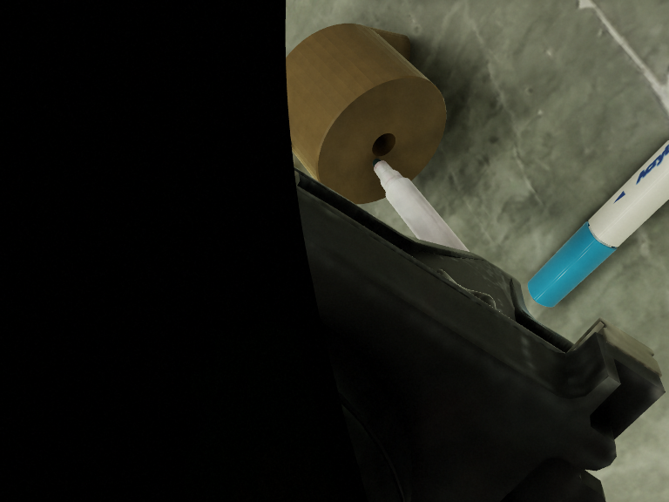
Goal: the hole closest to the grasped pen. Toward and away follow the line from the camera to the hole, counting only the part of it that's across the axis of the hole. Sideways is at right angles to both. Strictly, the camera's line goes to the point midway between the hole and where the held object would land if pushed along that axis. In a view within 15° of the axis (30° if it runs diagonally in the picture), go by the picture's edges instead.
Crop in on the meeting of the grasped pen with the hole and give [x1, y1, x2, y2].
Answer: [330, 110, 430, 210]
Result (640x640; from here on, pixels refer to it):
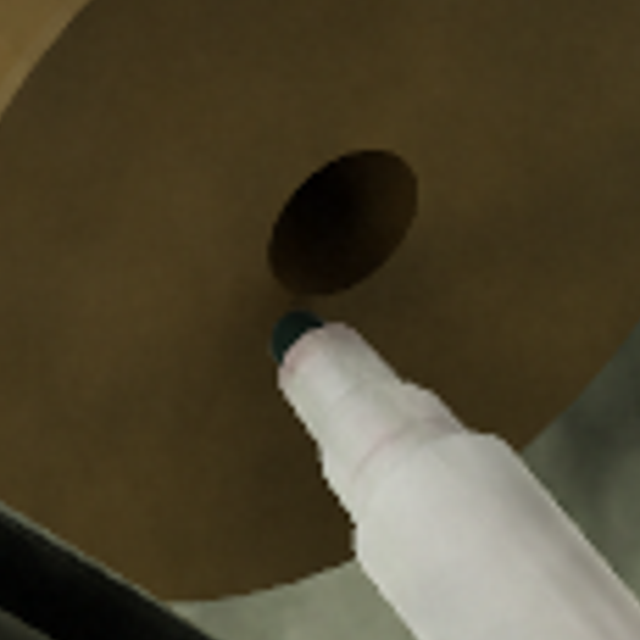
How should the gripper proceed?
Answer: Tilt the grasped pen's tail end 2 degrees to the right and 2 degrees away from the viewer, pivoting on its leading end. Shift the grasped pen 5 mm to the right and 2 mm toward the viewer. Then guide it straight in.
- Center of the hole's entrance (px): [343, 224]
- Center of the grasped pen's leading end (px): [287, 322]
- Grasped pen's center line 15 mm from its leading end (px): [428, 499]
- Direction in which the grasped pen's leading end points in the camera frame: [-0.43, -0.65, 0.62]
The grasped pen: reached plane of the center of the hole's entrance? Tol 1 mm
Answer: Yes
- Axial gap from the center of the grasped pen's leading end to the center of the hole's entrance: 0 mm
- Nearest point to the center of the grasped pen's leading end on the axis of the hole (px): [348, 229]
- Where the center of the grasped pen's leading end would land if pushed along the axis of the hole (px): [282, 317]
